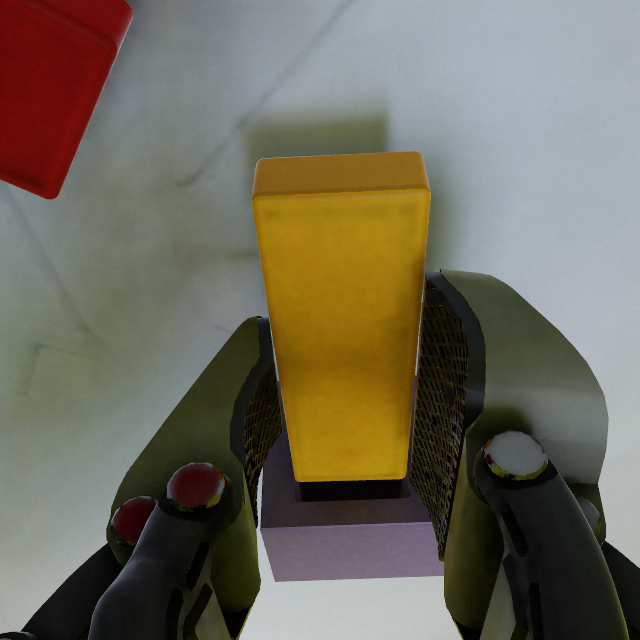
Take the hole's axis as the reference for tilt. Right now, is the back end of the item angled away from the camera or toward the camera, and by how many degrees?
Away from the camera, 3 degrees
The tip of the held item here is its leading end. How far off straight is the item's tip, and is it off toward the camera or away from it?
3°, toward the camera
